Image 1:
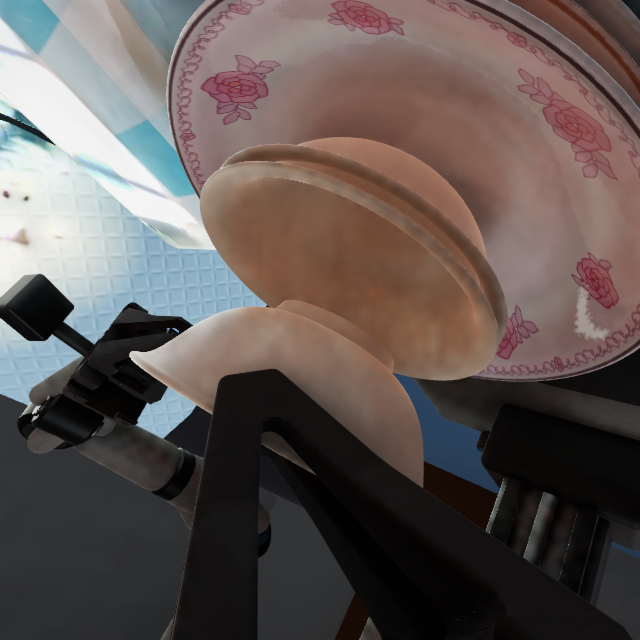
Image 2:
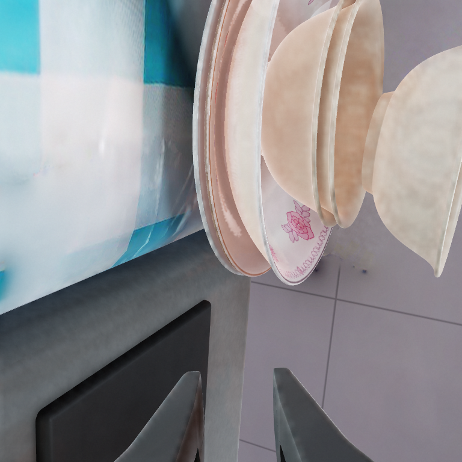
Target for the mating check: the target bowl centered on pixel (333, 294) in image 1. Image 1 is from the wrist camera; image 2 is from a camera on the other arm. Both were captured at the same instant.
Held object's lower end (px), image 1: (336, 335)
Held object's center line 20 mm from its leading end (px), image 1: (311, 380)
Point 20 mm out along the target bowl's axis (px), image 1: (306, 339)
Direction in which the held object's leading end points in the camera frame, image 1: [0.48, -0.84, 0.26]
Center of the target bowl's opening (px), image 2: (361, 112)
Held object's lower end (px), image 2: (375, 142)
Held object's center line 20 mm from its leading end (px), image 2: (417, 149)
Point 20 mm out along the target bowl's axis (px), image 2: (402, 115)
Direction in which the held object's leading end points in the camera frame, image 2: [-0.89, -0.22, 0.40]
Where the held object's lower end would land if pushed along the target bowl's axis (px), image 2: (357, 141)
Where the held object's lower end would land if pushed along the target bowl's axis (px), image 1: (347, 315)
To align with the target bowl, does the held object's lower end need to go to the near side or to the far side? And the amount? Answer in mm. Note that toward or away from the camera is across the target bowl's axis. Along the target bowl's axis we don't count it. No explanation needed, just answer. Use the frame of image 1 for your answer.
11.2 mm to the near side
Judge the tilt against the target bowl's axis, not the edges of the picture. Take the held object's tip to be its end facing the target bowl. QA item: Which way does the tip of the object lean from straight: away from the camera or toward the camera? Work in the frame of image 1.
The tip leans 4° toward the camera.
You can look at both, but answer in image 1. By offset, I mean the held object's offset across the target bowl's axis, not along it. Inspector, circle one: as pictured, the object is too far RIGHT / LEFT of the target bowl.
Right
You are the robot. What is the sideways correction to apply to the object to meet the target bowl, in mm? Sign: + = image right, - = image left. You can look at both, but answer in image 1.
-8.6 mm
